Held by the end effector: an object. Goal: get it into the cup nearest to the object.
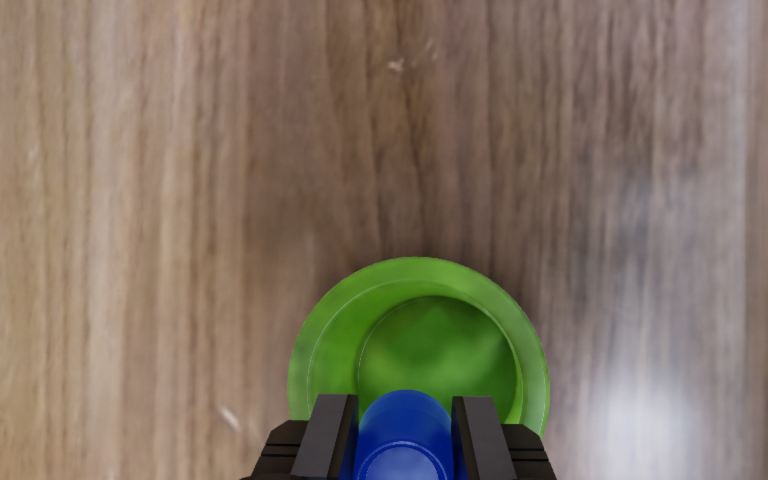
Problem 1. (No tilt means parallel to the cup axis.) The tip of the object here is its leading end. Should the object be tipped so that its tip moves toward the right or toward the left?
Its tip should move toward the right.
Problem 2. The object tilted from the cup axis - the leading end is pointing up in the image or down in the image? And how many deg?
up, 8°
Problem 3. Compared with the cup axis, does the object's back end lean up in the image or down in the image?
down
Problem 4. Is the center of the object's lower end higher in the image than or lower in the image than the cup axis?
lower
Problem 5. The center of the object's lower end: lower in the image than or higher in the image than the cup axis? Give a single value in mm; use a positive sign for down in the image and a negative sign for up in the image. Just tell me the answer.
8.7
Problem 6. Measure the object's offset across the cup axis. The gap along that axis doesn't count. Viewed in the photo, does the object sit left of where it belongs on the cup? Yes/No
Yes
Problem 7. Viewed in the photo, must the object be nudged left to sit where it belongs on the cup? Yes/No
No
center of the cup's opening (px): (414,389)
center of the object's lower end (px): (406,436)
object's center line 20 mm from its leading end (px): (403,471)
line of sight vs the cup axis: 10°
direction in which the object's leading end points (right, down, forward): [0.05, -0.07, 1.00]
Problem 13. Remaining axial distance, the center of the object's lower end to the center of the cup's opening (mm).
Can't tell exactly from nearly end-on: probably 0 to 10 mm. A look from the side would settle it.
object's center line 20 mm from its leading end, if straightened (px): (388,453)
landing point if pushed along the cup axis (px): (408,434)
